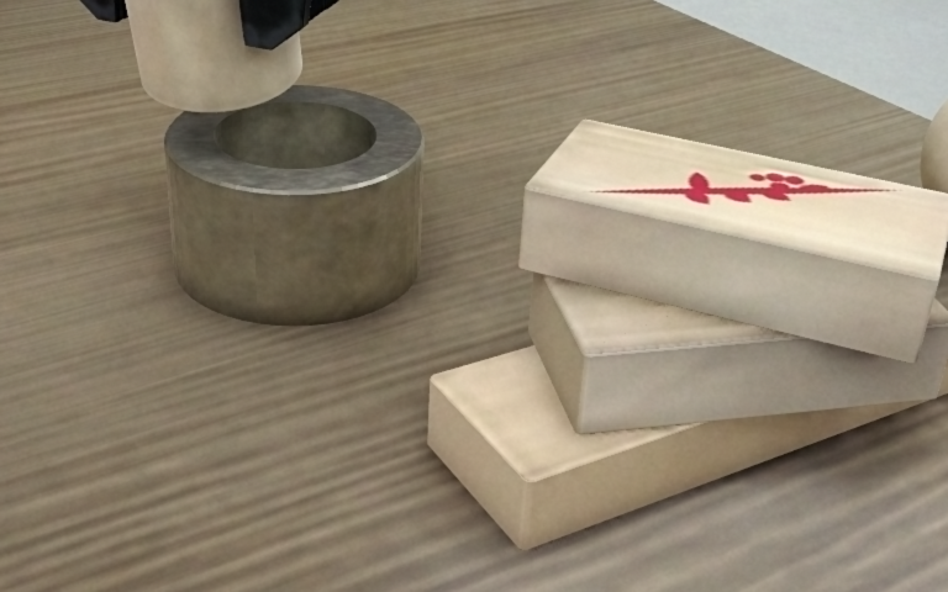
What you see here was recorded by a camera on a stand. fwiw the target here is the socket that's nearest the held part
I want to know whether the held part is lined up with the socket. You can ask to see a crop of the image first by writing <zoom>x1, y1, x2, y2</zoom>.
<zoom>0, 0, 550, 550</zoom>
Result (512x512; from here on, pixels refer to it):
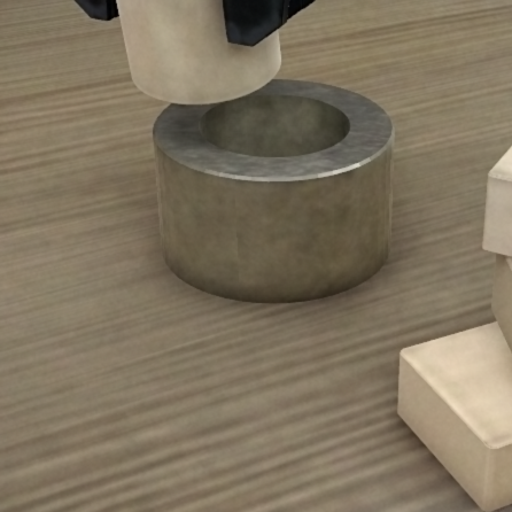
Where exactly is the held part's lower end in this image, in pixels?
(207,66)
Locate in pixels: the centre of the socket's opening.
(274,124)
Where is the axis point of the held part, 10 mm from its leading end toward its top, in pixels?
(199,20)
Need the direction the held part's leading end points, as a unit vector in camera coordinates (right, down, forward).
[0.02, 0.78, 0.63]
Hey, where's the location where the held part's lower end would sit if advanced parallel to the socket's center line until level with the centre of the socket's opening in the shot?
(209,124)
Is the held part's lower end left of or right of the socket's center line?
Left
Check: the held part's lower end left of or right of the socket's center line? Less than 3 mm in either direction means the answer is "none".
Left
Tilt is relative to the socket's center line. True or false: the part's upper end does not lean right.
true
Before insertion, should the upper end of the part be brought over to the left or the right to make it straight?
right
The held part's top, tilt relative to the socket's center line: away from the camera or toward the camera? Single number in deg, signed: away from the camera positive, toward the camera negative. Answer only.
-7
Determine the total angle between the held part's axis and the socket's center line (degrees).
9°
